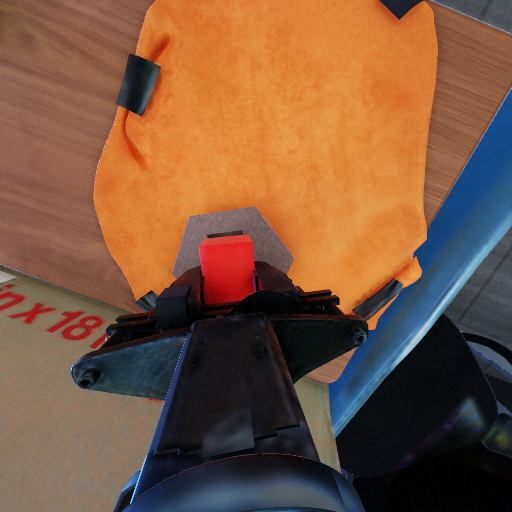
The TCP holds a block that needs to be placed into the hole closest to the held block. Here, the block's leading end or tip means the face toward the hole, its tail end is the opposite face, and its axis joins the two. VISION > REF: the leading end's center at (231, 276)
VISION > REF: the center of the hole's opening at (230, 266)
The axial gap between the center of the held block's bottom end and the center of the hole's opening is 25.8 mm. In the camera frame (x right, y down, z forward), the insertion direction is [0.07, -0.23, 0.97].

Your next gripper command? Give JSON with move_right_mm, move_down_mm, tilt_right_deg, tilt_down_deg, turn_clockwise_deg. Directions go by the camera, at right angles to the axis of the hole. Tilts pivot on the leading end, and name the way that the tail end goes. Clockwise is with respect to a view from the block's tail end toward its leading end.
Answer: {"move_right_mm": -5.8, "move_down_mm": 0.5, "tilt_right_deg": -11, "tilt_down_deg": 0, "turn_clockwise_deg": -4}
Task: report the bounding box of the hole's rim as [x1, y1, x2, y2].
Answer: [206, 229, 253, 300]
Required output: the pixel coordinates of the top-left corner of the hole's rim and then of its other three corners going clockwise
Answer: (206, 234), (242, 229), (253, 296), (220, 300)
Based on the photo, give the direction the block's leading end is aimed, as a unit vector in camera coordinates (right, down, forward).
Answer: [-0.12, -0.23, 0.96]
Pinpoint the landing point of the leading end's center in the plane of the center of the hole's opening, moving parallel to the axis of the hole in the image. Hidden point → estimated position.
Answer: (237, 266)
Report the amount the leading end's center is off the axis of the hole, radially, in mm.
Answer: 5.8 mm
